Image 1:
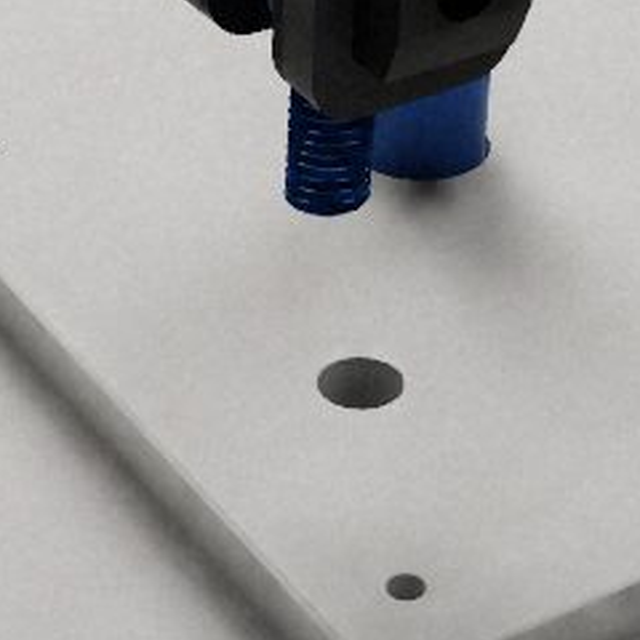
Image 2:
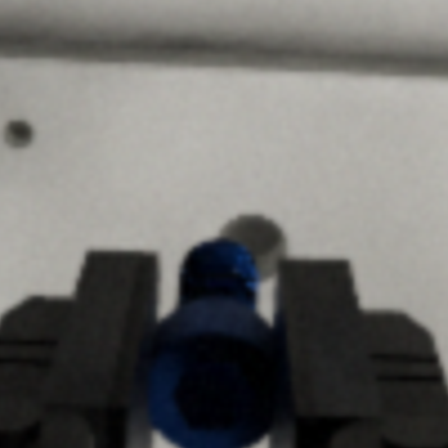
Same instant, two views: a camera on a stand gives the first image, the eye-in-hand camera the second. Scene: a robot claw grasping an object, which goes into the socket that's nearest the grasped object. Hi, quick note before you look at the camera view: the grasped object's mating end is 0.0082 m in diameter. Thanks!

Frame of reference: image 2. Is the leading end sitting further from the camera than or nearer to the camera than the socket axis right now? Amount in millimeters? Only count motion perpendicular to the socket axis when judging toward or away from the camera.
8 mm nearer
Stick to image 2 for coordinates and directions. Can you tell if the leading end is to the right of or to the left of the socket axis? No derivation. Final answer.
left
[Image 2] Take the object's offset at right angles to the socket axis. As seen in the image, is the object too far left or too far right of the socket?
Too far left
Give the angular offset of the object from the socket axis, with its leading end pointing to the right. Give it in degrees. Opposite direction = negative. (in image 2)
+0.6
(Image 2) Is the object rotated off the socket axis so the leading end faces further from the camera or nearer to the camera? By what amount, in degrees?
1.2° nearer
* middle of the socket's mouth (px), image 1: [360, 382]
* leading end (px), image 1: [326, 196]
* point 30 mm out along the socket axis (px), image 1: [371, 133]
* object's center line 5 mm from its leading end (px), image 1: [329, 152]
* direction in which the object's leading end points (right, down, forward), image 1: [-0.10, 0.88, 0.47]
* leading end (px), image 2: [218, 273]
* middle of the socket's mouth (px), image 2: [250, 249]
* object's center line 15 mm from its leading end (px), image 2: [215, 333]
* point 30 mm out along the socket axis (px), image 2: [253, 351]
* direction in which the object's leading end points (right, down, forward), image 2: [0.04, -0.29, 0.96]
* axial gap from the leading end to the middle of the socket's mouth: 27 mm
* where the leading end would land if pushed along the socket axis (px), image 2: [220, 190]
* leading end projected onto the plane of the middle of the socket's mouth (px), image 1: [318, 425]
